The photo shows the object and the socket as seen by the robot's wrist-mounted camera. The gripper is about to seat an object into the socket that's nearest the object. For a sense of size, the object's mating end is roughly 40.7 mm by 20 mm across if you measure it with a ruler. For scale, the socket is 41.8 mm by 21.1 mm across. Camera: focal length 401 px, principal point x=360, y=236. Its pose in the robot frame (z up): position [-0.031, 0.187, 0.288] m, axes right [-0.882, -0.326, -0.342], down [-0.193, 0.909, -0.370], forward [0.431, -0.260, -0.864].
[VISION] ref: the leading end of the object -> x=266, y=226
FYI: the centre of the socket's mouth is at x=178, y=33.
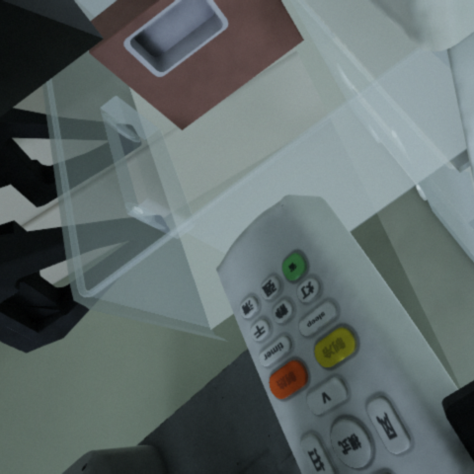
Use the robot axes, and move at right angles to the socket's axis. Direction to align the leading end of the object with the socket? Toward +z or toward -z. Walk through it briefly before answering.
Move to the right ≈ 0.9 mm, along [-0.62, -0.72, -0.32]
Move away from the viewer ≈ 5.1 mm, along [0.21, 0.24, -0.95]
z: 0.9 × -0.32 + 5.1 × -0.95 = -5.1 mm
Answer: -z
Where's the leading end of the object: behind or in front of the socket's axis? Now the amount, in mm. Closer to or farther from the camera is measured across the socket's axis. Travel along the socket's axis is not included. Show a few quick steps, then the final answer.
Leading end at x=266, y=226, socket at x=178, y=33
Gap along the axis ≈ 133.7 mm
Pushed straight in, it lands at x=171, y=24
Its miss has a component of 11.3 px toward the viewer
Scale that way ≈ 2.2 px/mm
Offset = 11.3 / 2.2 = 5.1 mm
Answer: in front, 5.1 mm
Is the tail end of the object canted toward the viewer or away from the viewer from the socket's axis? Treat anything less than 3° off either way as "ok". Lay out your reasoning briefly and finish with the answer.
If it were straight, the object would be seen about 53° from end-on
It's seen about 66° from end-on
Its tail end leans 66 - 53 = 13° away from the viewer, so its leading end points toward the viewer
Answer: away
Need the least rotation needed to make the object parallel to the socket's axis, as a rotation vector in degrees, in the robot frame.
[9, 10, 1]
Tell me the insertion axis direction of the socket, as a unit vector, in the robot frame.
[0.76, -0.65, 0.00]
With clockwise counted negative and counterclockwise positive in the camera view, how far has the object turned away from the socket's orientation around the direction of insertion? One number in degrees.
+24°
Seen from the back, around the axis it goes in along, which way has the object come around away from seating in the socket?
Counterclockwise
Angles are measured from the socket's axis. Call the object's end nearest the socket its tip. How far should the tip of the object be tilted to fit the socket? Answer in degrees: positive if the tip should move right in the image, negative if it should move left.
+3°
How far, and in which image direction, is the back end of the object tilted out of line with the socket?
3° to the right
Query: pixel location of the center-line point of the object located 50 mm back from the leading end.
x=344, y=371
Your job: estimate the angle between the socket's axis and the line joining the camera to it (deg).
27°
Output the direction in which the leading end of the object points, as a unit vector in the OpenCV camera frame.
[-0.50, -0.82, 0.27]
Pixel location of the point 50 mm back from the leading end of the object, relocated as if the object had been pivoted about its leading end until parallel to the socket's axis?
x=333, y=370
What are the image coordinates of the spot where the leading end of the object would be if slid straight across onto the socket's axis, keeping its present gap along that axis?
x=272, y=234
